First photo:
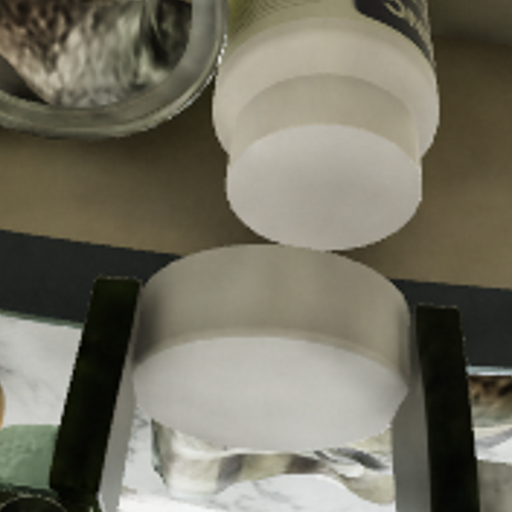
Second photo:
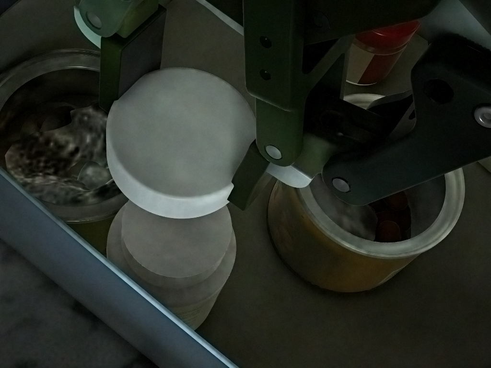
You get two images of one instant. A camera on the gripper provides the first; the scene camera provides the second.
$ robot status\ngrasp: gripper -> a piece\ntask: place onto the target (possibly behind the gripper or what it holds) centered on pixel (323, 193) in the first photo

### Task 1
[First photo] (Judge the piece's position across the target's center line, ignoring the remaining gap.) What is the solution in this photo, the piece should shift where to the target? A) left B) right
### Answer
B

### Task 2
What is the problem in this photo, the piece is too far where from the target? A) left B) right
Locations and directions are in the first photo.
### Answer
A

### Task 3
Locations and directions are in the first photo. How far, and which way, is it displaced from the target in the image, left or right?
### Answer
8.4 mm left

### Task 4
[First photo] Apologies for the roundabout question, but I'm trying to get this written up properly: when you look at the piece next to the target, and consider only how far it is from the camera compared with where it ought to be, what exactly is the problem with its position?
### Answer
It's too close to the camera

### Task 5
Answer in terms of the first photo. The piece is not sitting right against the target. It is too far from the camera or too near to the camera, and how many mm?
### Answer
Too near to the camera, by 8.0 mm.

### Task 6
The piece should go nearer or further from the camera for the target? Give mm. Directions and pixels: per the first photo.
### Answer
Further, 8.0 mm.
